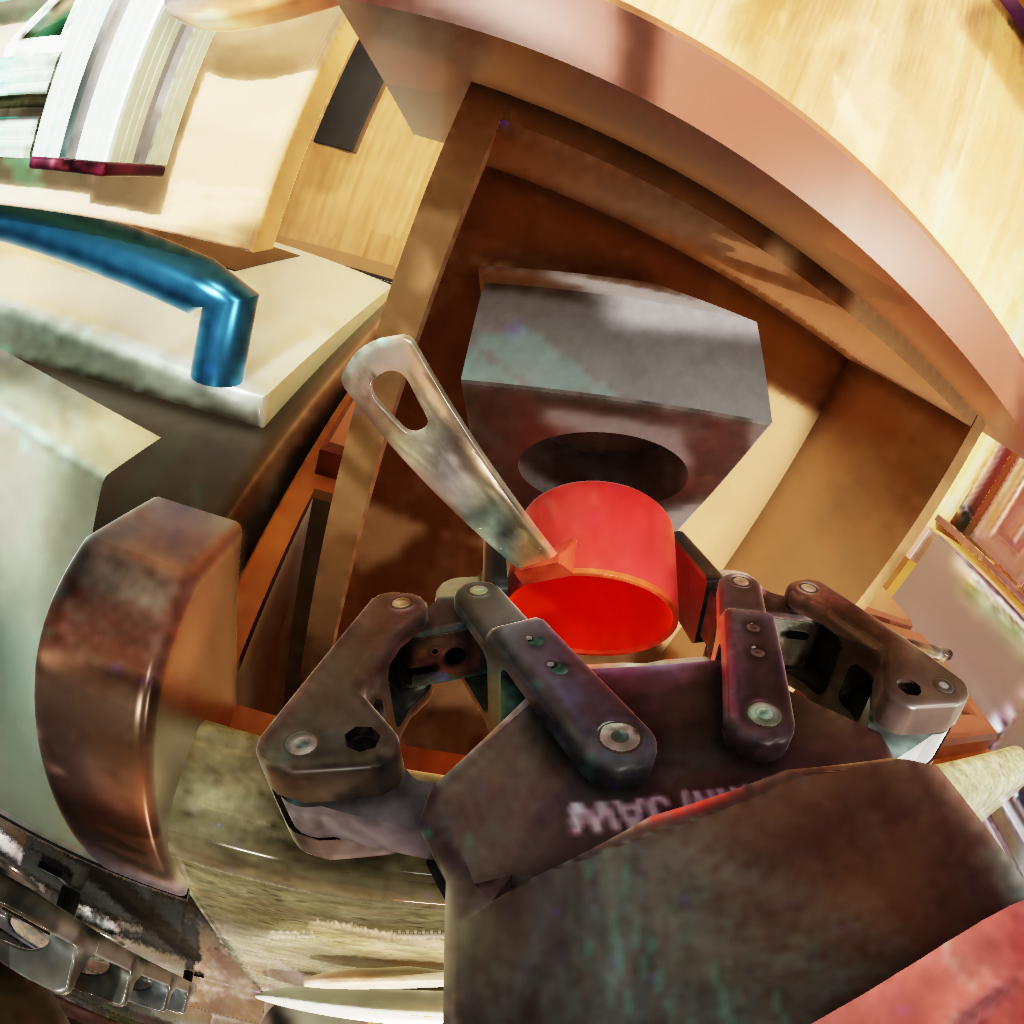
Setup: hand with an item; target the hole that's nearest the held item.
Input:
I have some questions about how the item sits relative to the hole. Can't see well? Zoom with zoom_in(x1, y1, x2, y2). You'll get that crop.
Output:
zoom_in(420, 370, 780, 730)
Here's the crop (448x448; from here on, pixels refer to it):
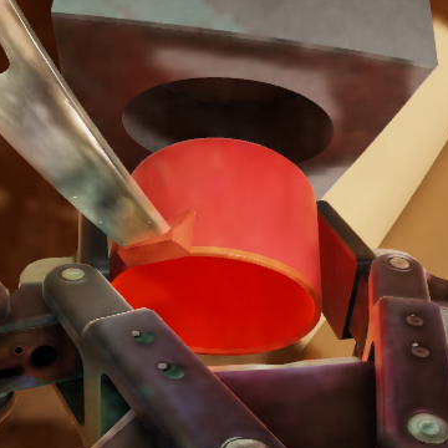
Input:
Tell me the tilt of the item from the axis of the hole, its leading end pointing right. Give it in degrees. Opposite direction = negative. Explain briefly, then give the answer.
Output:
Leading end at (221, 195)
30 mm back along its center line: (212, 292)
If it were straight, that would be at (210, 305)
The difference has a component of 0.2 px right
At about 4.0 px/mm, that's 0.2 / 4.0 = 0.0 mm
Its back end leans asin(0.0 / 30) = 0° that way
Answer: 0
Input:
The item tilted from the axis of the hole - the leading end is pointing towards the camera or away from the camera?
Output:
Away
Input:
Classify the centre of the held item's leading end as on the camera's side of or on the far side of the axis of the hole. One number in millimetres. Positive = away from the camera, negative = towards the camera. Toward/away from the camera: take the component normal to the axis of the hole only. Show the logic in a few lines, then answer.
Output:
Leading end at (221, 195), hole at (227, 130)
Gap along the axis ≈ 11.3 mm
Pushed straight in, it lands at (224, 156)
Its miss has a component of 25.8 px away from the camera
Scale that way ≈ 1.54 px/mm
Offset = 25.8 / 1.54 = 16.8 mm
Answer: 16.8
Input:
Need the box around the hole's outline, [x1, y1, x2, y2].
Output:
[122, 77, 334, 170]
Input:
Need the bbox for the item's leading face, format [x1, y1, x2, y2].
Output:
[132, 133, 310, 244]
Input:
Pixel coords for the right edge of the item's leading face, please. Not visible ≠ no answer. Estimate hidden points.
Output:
(309, 202)
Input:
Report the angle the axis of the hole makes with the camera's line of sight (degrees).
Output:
65°
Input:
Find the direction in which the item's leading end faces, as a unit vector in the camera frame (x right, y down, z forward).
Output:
[0.17, -0.77, 0.61]
